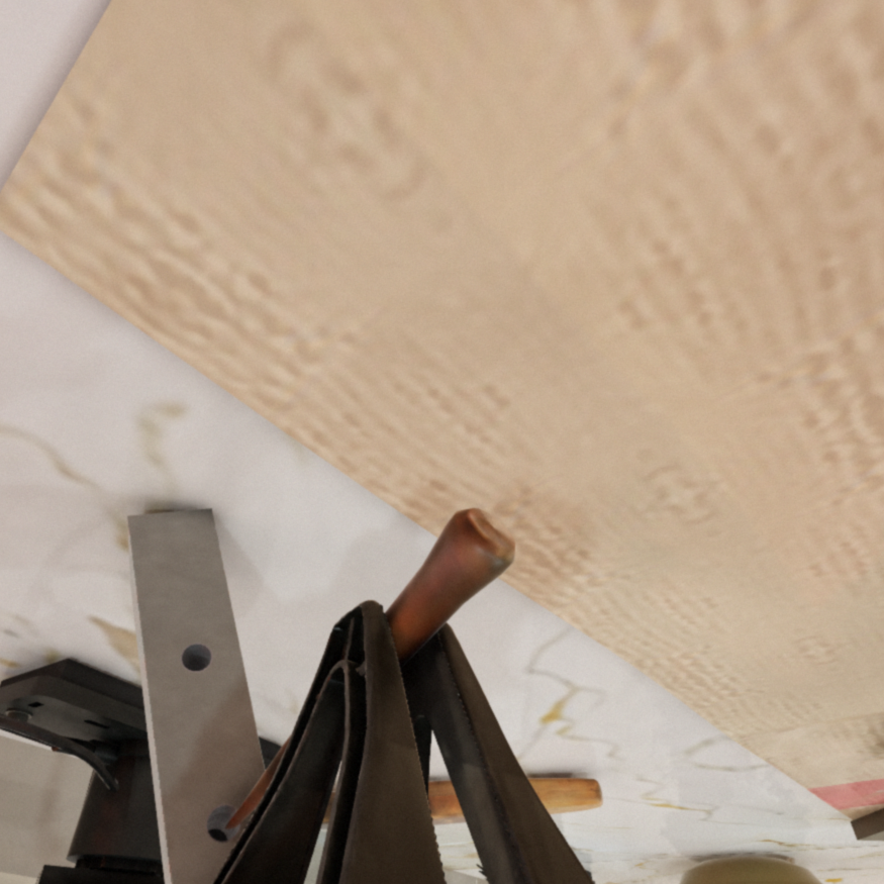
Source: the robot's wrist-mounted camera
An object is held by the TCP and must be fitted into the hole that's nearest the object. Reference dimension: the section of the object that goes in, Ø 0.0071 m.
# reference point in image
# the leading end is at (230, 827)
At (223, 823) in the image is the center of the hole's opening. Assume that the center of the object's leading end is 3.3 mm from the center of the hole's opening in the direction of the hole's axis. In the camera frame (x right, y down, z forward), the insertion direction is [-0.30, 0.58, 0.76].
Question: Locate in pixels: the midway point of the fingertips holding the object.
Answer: (393, 622)

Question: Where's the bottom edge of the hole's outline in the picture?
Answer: (221, 841)

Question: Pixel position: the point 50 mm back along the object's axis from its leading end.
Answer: (328, 716)

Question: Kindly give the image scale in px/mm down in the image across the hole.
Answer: 4.2

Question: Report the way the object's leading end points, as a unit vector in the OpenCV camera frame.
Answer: [-0.56, 0.72, 0.41]

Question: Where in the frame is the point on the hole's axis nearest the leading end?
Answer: (225, 820)

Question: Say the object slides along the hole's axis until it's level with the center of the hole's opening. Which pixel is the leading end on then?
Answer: (228, 830)

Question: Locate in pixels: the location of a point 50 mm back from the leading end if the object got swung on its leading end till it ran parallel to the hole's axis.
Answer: (255, 781)

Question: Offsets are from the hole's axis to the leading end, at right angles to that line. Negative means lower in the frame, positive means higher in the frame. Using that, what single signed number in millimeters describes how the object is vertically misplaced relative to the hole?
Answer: -1.6 mm

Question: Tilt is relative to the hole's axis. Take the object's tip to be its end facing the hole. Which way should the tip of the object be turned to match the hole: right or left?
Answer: Right

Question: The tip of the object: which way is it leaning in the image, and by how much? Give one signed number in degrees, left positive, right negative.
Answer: 17.4°

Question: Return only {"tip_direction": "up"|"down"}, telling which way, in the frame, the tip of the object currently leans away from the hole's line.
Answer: {"tip_direction": "down"}

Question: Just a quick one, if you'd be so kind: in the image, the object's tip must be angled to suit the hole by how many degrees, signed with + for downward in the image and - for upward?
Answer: -18.9°
